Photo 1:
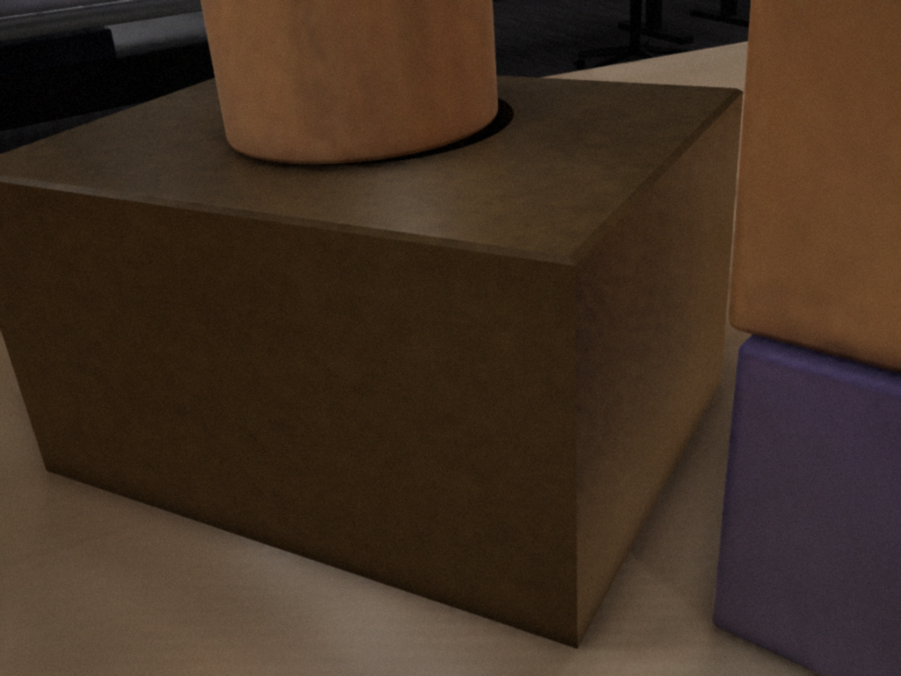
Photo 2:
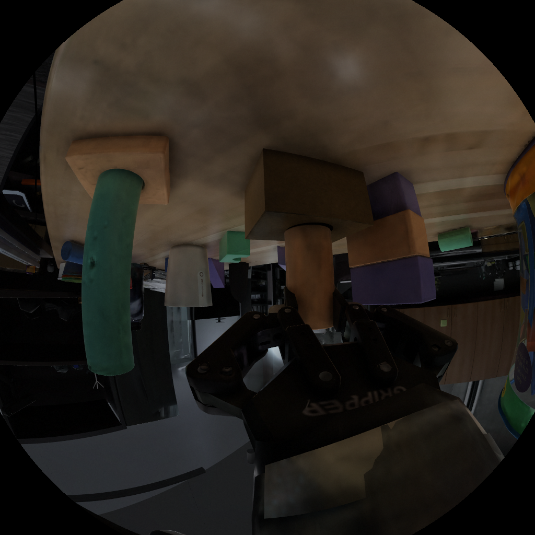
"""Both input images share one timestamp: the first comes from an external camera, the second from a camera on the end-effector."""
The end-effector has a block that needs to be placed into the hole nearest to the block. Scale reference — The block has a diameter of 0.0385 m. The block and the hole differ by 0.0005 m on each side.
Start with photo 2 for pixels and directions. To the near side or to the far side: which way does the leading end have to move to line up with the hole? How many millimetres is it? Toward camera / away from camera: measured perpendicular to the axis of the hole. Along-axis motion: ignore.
1.8 mm to the near side
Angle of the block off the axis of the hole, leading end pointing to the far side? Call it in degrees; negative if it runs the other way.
0.2
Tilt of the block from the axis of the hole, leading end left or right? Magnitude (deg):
0.7 deg right
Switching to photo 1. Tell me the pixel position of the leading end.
[363, 122]
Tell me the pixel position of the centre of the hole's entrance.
[377, 121]
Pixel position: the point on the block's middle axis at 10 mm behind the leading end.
[355, 50]
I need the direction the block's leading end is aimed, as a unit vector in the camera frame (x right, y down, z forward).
[0.08, 0.88, 0.47]
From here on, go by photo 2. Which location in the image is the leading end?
[307, 231]
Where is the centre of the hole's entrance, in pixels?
[309, 230]
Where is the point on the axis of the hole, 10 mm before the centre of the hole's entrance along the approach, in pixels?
[310, 242]
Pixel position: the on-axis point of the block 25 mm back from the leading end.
[309, 262]
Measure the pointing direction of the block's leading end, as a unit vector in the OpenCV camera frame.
[-0.02, -0.99, 0.13]
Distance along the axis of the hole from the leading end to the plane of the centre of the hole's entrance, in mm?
0.5 mm
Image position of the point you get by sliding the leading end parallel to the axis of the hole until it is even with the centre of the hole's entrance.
[307, 231]
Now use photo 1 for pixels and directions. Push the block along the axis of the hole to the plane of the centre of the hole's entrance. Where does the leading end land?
[364, 125]
